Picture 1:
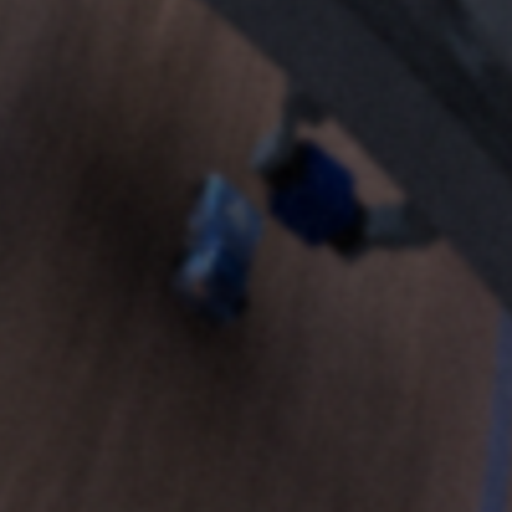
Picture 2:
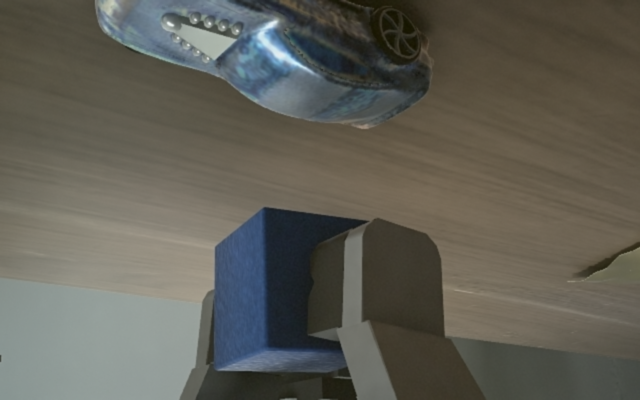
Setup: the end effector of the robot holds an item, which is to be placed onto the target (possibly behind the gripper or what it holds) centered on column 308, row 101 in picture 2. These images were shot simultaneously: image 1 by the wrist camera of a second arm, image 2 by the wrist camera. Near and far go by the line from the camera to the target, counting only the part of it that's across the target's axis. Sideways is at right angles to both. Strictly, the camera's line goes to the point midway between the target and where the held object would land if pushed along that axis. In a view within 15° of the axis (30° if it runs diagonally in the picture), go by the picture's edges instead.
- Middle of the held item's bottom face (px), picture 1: (291, 208)
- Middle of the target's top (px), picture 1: (236, 249)
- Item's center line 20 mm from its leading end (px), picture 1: (324, 185)
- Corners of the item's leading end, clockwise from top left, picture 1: (268, 166), (314, 203), (313, 250), (267, 213)
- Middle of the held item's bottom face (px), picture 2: (296, 234)
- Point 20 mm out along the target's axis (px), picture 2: (311, 186)
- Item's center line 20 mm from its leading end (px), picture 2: (299, 336)
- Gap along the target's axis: 32.0 mm
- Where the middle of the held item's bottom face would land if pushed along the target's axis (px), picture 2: (293, 91)
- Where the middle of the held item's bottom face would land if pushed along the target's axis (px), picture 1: (241, 243)
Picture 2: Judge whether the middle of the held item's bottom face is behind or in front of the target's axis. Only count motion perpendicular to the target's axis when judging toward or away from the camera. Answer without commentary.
In front
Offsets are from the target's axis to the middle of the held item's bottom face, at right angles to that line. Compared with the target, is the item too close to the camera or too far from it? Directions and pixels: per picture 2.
Too close
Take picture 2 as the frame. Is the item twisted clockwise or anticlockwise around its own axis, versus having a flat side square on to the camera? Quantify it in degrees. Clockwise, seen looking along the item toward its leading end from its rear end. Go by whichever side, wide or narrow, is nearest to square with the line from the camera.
Clockwise, 27 deg
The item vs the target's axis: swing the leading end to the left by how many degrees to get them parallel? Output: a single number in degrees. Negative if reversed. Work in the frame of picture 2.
-1
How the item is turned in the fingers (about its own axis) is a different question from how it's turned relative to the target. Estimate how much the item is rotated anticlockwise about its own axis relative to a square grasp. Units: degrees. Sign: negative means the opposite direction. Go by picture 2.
10
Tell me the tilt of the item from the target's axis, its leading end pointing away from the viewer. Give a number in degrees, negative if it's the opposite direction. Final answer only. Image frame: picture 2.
-1
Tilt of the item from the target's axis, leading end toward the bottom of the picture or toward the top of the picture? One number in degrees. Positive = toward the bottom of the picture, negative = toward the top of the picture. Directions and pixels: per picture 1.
0
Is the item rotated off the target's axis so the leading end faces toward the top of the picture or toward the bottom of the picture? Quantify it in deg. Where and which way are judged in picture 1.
0 deg
